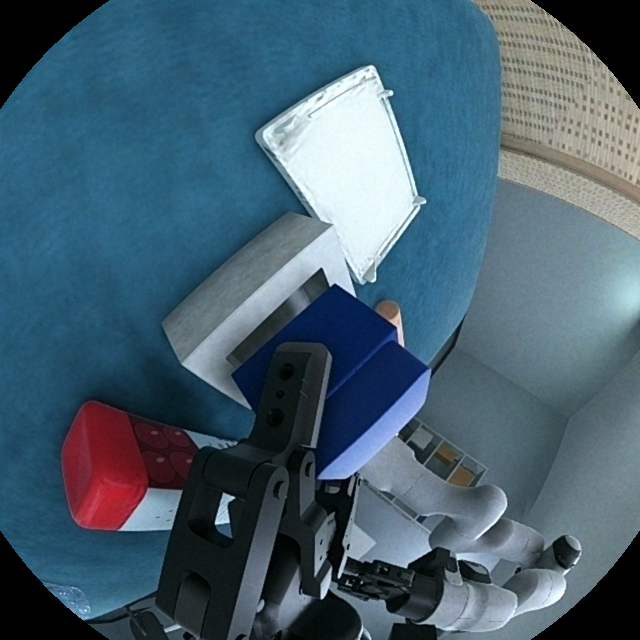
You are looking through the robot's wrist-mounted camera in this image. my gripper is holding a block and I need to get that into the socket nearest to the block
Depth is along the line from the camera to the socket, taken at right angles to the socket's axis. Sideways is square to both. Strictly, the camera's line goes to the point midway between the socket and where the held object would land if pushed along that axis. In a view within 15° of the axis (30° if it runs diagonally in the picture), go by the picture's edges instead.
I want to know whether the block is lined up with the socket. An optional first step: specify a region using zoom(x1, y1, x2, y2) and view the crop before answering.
zoom(130, 170, 440, 480)
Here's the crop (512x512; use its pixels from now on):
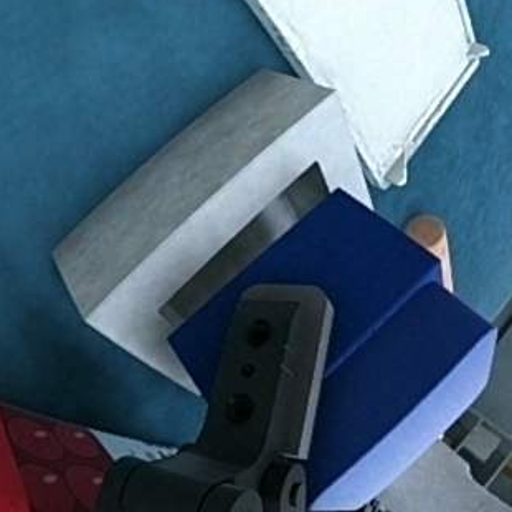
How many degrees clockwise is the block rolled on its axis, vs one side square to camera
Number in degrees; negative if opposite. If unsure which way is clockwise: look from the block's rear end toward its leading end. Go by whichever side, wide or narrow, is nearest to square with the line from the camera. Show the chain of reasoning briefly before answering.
Across its leading end, its midline runs from (220, 375) to (363, 246)
Square to the camera, that would run from (222, 376) to (362, 244)
So it's rolled about 3° clockwise
Answer: 3
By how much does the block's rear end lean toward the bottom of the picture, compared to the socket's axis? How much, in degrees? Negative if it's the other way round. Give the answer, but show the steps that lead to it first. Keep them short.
Leading end at (292, 311)
50 mm back along its center line: (400, 420)
If it were straight, that would be at (411, 406)
The difference has a component of 17.4 px toward the bottom of the picture
At about 3.66 px/mm, that's 17.4 / 3.66 = 4.8 mm
Its rear end leans asin(4.8 / 50) = 6° that way, so its leading end points toward the top of the picture
Answer: 6
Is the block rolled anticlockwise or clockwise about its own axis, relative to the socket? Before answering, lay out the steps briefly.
Across its leading end, its midline runs from (220, 375) to (363, 246)
Matched to the socket, that would run from (218, 374) to (363, 248)
So it's rolled about 2° anticlockwise
Answer: Anticlockwise
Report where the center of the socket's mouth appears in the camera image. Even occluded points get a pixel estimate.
(278, 288)
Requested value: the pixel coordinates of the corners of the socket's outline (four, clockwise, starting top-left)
(156, 311), (317, 158), (361, 272), (250, 386)
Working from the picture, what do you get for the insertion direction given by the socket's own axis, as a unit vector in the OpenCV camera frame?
[-0.67, -0.45, 0.59]
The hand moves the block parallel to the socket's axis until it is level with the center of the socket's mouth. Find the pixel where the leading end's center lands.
(273, 295)
